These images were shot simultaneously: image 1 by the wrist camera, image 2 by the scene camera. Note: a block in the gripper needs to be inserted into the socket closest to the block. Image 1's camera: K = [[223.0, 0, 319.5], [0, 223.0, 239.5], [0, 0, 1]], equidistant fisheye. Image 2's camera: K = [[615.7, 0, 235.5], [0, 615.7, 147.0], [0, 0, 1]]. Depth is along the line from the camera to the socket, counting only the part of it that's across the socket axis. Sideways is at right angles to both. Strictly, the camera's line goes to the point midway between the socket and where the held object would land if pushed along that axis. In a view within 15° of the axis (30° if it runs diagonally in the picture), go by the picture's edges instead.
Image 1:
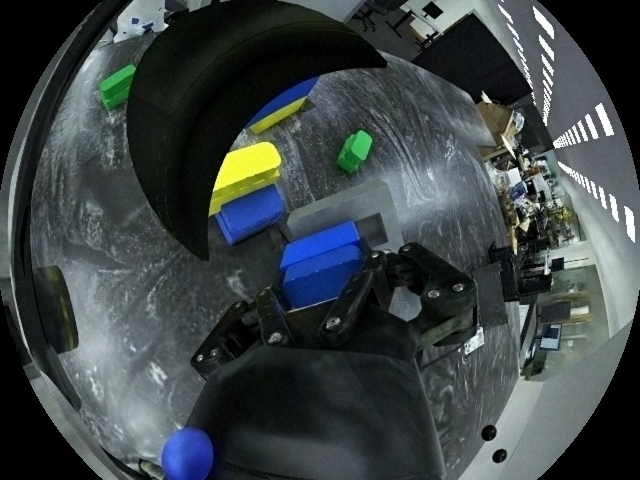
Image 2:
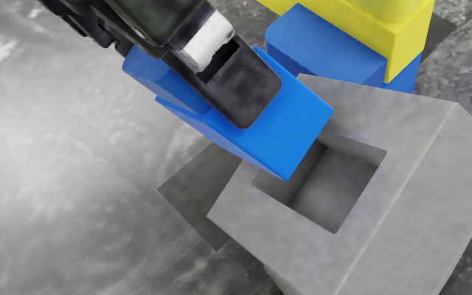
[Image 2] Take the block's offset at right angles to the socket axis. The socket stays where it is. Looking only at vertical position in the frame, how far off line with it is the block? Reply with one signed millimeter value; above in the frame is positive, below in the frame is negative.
+3 mm

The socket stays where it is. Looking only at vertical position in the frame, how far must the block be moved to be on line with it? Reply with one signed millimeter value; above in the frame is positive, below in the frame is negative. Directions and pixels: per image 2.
-3 mm

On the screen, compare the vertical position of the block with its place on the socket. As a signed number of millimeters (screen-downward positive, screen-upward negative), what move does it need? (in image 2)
+3 mm

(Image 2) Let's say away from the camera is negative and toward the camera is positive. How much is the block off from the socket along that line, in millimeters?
-27 mm

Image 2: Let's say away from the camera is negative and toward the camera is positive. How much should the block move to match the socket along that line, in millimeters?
+27 mm

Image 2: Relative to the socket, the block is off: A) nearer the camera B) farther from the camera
B
